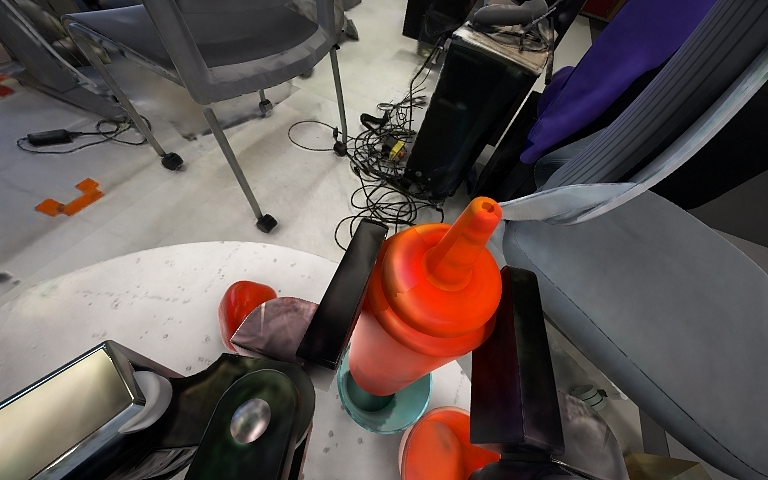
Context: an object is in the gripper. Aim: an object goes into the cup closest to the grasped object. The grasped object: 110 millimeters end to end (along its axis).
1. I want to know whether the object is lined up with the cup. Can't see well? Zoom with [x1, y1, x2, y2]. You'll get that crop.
[280, 240, 520, 480]
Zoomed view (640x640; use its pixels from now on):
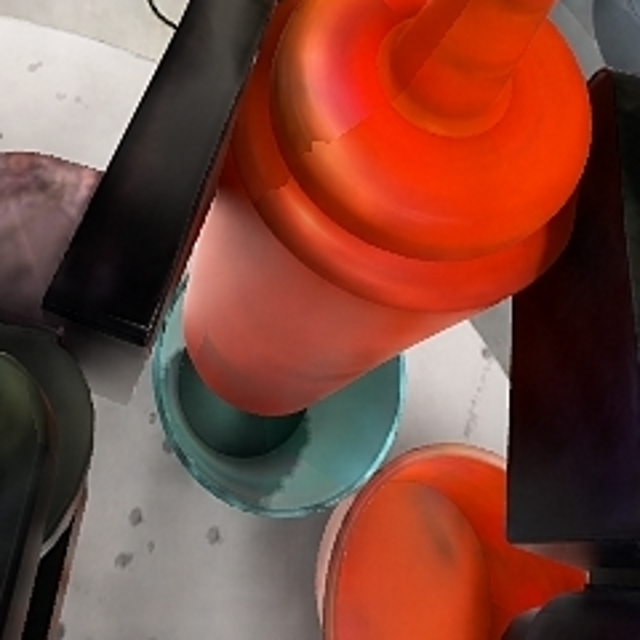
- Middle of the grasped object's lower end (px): (271, 312)
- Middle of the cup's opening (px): (282, 361)
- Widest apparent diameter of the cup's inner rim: 271 px
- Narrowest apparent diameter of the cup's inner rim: 239 px
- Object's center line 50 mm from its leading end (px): (331, 259)
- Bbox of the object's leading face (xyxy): [182, 223, 356, 415]
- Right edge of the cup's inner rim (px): (400, 362)
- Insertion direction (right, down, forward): [-0.15, 0.53, 0.83]
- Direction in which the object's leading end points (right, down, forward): [-0.17, 0.53, 0.83]
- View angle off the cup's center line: 10°
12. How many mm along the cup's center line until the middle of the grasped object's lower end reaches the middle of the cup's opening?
Can't tell exactly from nearly end-on: roughly 0 to 6 mm. A side view would settle it.
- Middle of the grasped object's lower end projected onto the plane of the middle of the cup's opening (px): (269, 314)
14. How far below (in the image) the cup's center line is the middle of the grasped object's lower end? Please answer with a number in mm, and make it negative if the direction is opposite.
-8.1
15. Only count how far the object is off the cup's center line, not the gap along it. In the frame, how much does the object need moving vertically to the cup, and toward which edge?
8.1 mm, toward the bottom edge
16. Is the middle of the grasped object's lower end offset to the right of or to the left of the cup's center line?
Left
